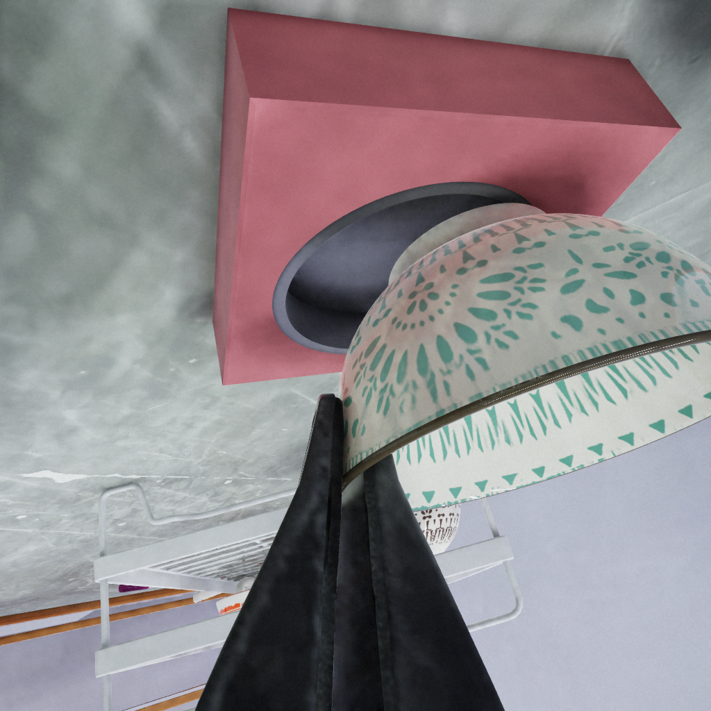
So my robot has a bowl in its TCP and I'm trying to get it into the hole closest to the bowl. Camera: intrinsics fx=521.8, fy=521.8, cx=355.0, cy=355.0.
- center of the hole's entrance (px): (407, 286)
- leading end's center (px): (469, 262)
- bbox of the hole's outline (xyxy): [285, 193, 528, 348]
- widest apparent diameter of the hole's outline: 255 px
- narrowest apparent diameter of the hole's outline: 134 px
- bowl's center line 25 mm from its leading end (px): (497, 329)
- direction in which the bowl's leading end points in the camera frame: [-0.24, -0.87, 0.43]
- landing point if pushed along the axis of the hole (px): (467, 259)
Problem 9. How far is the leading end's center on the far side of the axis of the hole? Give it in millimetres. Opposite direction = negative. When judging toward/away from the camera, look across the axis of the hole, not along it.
-1
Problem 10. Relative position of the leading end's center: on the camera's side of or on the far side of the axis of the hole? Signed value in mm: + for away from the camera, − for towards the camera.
-1
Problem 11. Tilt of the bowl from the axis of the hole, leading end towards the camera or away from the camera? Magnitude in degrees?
0°
